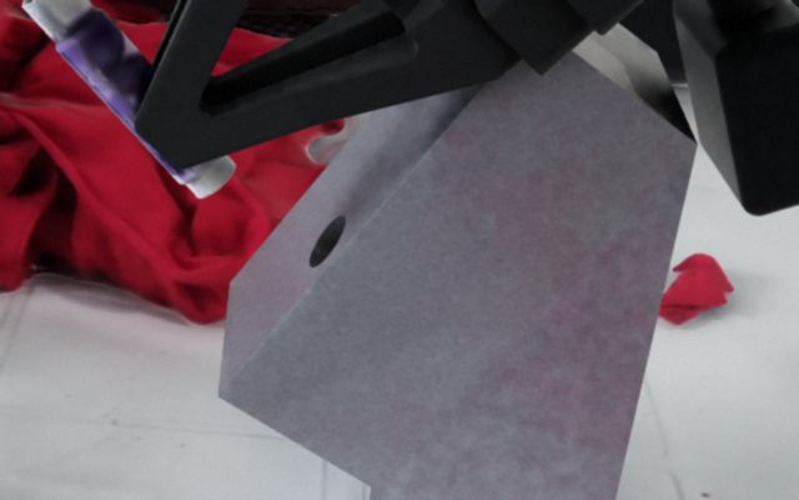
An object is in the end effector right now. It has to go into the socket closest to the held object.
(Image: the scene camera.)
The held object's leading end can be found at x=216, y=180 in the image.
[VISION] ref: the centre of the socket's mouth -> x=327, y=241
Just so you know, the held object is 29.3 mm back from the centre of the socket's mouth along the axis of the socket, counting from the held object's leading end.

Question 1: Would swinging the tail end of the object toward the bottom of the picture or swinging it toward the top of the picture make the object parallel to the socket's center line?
Down
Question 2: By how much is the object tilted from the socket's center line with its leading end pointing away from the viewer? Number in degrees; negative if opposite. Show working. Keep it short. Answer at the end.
If it were straight, the object would be seen about 77° from end-on
It's seen about 71° from end-on
Its tail end leans 77 - 71 = 6° toward the viewer, so its leading end points away from the viewer
=> 6
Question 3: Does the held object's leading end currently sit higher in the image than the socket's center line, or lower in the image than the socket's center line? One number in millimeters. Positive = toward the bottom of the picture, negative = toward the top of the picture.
2.1
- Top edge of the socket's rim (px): x=344, y=215
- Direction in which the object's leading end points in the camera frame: [0.59, 0.69, 0.42]
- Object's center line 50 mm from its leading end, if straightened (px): x=22, y=55
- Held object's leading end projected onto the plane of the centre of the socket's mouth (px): x=322, y=248
